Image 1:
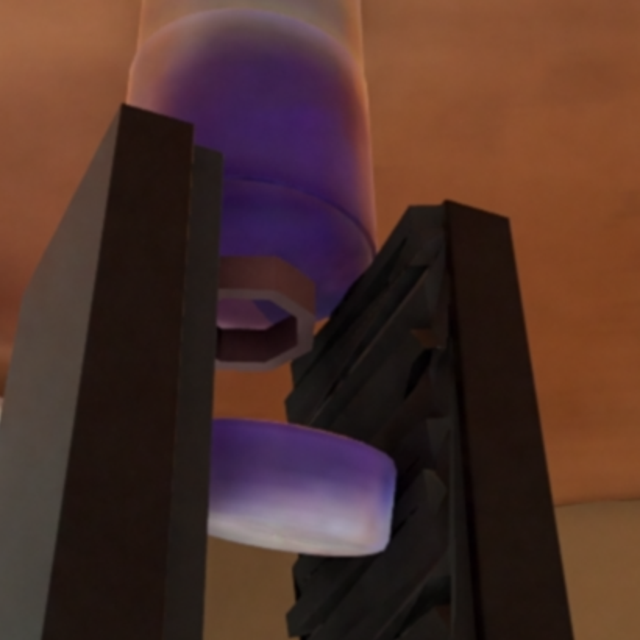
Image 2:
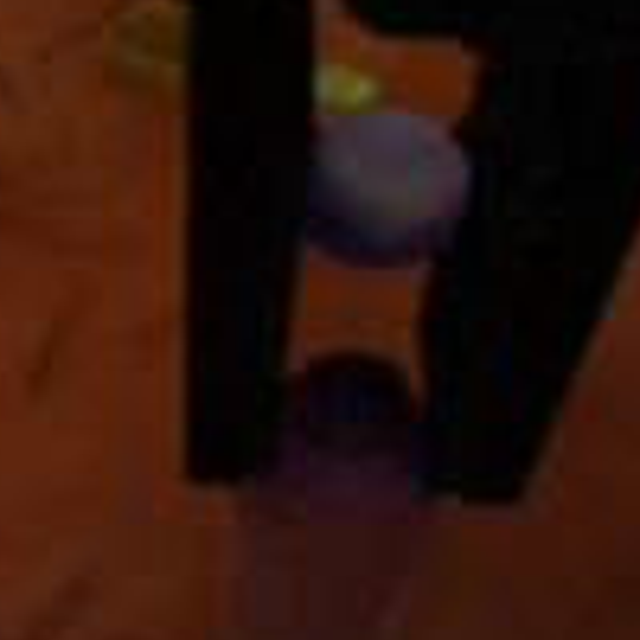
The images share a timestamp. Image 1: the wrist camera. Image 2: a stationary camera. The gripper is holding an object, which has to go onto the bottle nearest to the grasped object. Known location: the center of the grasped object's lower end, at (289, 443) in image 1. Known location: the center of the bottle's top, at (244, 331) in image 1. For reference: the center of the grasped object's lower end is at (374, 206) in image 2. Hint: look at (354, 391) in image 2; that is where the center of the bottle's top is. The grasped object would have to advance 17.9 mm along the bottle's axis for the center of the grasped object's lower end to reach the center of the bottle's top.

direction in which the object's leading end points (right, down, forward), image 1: [0.13, -0.90, 0.41]
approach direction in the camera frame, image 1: [-0.03, -0.73, 0.69]
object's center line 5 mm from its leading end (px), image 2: (381, 183)
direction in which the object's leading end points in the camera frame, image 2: [0.05, 0.33, 0.94]
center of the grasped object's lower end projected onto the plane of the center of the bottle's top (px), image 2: (350, 323)
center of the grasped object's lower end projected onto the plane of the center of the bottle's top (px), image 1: (289, 264)
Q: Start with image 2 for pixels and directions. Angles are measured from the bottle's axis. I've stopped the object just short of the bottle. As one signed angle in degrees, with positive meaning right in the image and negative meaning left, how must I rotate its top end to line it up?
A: -3.2°
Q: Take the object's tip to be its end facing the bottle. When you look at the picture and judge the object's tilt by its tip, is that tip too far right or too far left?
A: The tip is too far left.
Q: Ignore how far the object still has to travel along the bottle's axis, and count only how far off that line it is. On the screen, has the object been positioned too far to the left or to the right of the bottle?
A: It has been positioned too far to the left.
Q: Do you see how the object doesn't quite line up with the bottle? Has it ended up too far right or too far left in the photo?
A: It's ended up too far left.
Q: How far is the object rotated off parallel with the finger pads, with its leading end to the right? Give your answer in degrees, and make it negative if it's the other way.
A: 0.0
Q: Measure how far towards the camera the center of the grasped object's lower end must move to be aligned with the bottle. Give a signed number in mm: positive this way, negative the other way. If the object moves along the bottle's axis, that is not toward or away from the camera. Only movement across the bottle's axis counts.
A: 10.5
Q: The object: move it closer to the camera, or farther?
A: Closer
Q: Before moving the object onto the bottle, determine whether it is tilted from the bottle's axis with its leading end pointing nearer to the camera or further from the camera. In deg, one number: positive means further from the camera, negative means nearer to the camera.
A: 20.7
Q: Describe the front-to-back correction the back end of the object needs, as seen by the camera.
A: Leaning away from the camera
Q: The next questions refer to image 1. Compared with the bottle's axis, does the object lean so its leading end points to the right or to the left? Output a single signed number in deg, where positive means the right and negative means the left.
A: 8.1
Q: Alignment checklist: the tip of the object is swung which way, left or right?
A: right
